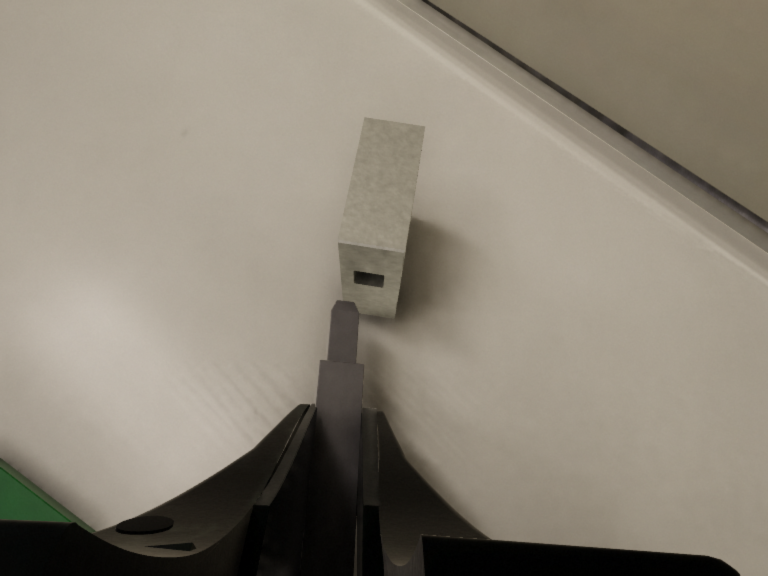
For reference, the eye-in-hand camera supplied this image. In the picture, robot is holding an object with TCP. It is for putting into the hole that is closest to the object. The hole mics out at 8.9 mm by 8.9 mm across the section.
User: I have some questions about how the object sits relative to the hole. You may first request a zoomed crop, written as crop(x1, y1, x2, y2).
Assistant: crop(260, 250, 440, 430)
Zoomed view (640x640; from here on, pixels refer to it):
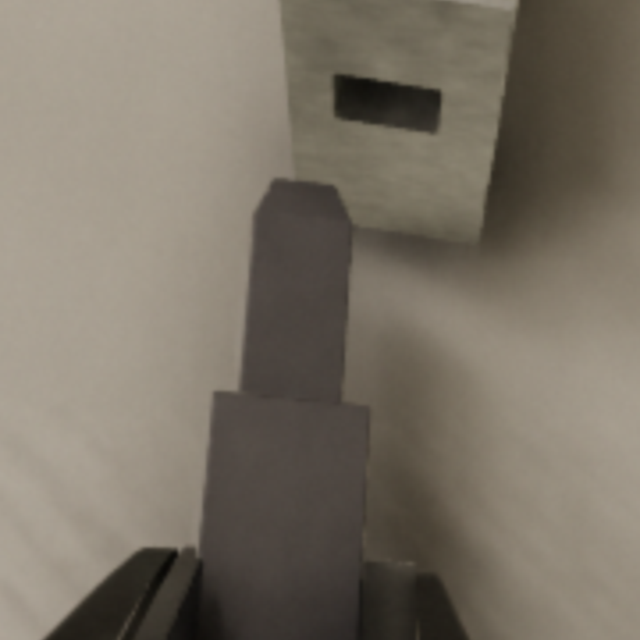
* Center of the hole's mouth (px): (386, 104)
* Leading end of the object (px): (300, 193)
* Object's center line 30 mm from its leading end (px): (274, 549)
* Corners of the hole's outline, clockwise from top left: (332, 72), (442, 90), (438, 134), (333, 118)
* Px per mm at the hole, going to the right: 12.3
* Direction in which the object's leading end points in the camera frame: [0.03, -0.88, 0.48]
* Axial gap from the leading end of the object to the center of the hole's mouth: 6.9 mm
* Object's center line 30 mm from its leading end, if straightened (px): (227, 552)
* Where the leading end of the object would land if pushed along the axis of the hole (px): (316, 117)
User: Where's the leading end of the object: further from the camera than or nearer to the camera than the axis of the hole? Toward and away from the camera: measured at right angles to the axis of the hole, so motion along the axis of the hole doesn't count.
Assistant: Further
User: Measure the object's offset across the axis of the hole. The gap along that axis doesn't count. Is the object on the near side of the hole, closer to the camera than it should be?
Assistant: No
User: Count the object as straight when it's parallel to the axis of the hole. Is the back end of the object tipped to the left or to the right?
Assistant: right
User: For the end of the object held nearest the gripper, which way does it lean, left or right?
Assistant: right
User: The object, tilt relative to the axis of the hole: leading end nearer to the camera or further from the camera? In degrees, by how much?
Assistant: Further, 6°
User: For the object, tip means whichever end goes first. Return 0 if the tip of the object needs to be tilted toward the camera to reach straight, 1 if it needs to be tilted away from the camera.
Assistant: 0
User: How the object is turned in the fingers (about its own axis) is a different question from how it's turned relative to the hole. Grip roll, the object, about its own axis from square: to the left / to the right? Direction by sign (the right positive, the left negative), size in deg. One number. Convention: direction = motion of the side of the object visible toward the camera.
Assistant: 8
